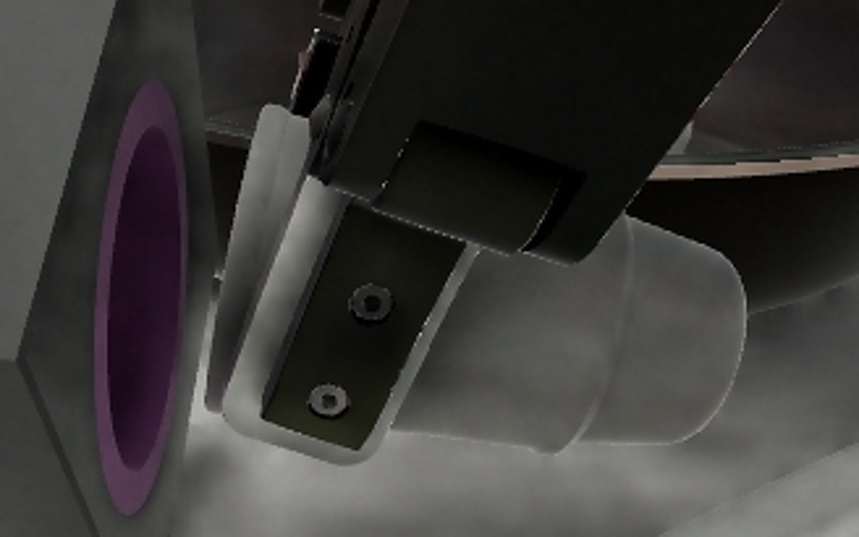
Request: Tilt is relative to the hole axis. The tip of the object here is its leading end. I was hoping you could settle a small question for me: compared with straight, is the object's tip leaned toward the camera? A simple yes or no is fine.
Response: Yes
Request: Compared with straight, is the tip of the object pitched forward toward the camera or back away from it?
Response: The tip is pitched forward toward the camera.
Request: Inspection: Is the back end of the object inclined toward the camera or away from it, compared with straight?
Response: The back end is inclined 4° away from the camera.
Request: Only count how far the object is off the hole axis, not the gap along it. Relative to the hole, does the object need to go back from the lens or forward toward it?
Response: Forward toward the lens, 13.6 mm.
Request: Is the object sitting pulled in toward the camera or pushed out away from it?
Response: Pushed out away from the camera, 13.6 mm.
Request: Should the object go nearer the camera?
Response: Yes
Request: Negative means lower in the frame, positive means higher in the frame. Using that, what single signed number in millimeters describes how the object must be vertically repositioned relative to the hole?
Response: -6.7 mm
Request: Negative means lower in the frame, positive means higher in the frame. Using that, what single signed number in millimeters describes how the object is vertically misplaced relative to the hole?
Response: +6.7 mm
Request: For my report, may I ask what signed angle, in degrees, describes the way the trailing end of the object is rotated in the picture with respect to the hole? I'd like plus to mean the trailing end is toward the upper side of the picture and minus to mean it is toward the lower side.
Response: -7°
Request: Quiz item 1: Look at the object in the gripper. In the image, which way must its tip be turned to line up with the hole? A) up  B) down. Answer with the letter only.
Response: B
